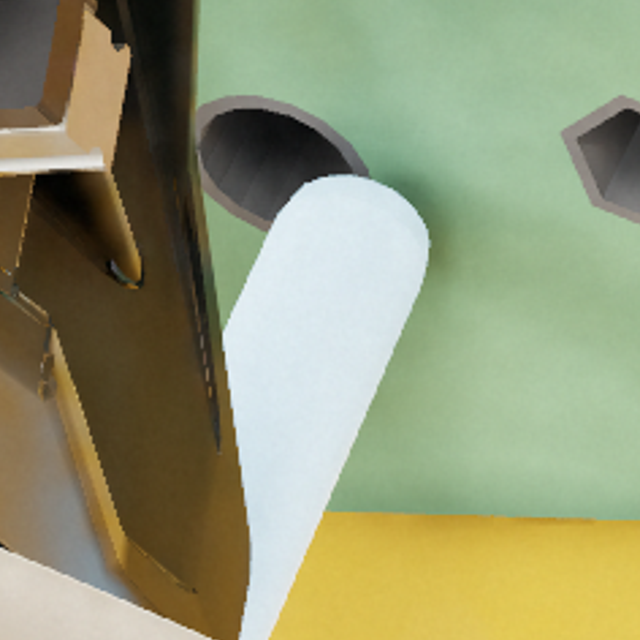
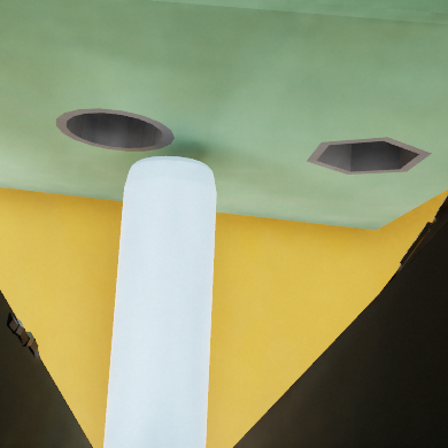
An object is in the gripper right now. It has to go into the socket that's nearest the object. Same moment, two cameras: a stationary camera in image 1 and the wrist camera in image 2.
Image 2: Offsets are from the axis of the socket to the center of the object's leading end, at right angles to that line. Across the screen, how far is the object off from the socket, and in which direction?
9 mm to the right
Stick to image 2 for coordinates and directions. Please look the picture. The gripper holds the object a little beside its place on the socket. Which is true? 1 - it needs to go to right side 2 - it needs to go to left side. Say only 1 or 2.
2
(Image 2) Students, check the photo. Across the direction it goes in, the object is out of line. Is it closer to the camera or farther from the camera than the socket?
Farther
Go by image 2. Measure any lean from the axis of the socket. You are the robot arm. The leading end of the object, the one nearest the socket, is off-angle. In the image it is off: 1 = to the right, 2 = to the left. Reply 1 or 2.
2
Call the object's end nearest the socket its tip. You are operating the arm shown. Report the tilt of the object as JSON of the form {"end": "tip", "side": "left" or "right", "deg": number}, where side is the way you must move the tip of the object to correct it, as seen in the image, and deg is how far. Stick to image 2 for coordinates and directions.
{"end": "tip", "side": "right", "deg": 3}
